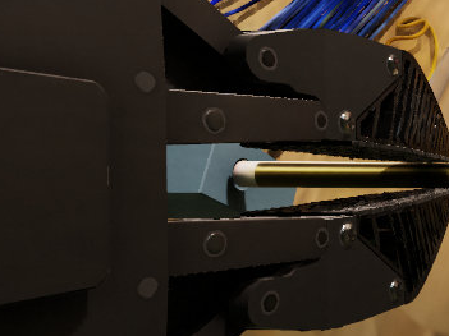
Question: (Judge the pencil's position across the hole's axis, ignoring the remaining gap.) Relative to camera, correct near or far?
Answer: Far
